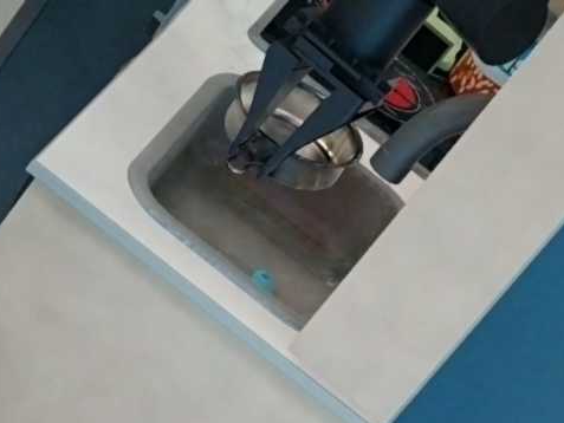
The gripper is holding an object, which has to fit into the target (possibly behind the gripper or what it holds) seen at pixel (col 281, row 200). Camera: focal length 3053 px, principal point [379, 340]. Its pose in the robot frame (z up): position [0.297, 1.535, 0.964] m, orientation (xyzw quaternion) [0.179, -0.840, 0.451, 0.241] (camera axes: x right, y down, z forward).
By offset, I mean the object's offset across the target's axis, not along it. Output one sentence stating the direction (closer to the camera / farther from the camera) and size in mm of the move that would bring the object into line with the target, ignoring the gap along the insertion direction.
Move it 21.5 mm closer to the camera.

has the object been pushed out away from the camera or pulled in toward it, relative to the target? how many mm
pushed out away from the camera, 21.5 mm

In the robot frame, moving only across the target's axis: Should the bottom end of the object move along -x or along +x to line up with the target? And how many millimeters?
17.2 mm -x

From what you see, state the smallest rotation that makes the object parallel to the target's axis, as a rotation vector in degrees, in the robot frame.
[0, -5, 0]

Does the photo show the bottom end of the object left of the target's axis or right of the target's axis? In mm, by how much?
22.3 mm left

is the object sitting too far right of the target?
no

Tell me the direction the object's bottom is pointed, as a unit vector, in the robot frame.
[-0.08, -0.01, -1.00]

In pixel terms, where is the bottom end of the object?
[278, 151]

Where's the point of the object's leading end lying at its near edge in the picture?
[260, 174]

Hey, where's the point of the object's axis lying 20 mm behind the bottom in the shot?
[292, 129]

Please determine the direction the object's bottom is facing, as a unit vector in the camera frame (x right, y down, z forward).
[-0.50, 0.71, 0.50]

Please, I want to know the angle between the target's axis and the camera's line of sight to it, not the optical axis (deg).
62.4

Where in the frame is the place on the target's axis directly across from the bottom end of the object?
[295, 183]

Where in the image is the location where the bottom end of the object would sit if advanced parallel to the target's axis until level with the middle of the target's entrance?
[265, 168]
